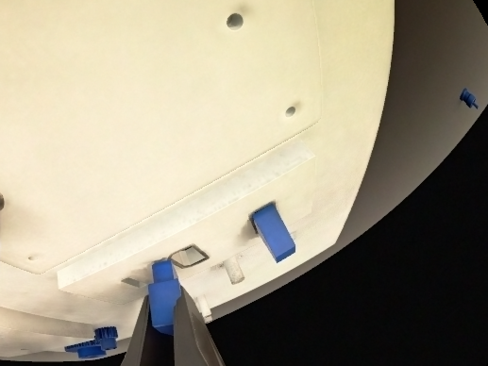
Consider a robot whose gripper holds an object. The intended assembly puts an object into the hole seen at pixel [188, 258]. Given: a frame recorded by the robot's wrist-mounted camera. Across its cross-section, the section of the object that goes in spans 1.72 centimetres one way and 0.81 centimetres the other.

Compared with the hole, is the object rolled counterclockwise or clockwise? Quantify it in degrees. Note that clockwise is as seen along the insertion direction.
clockwise, 16°
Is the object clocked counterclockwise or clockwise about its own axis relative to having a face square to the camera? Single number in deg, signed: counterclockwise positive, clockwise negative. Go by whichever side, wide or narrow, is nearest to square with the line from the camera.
9
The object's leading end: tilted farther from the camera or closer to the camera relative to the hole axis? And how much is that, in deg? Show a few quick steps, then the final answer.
If it were straight, the object would be seen about 69° from end-on
It's seen about 64° from end-on
Its tail end leans 69 - 64 = 5° closer to the camera, so its leading end points farther from the camera
So: farther, 5°
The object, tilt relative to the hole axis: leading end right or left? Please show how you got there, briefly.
Leading end at (165, 270)
20 mm back along its center line: (172, 315)
If it were straight, that would be at (178, 315)
The difference has a component of 6.1 px left
At about 2.59 px/mm, that's 6.1 / 2.59 = 2.4 mm
Its tail end leans asin(2.4 / 20) = 7° that way, so its leading end points right
So: right
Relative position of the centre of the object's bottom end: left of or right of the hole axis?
left
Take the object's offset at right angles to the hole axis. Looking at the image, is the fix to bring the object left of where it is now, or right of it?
The fix is to bring it right.
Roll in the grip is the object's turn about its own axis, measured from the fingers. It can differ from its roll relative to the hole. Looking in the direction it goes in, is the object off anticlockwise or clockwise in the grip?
clockwise
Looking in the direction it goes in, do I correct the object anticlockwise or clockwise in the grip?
anticlockwise
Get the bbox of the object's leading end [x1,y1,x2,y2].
[150, 259, 178, 280]
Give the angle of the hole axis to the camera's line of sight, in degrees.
68°
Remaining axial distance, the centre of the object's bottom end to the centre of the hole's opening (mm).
3.1 mm
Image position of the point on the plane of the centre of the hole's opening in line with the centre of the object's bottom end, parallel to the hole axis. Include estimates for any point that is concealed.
(163, 264)
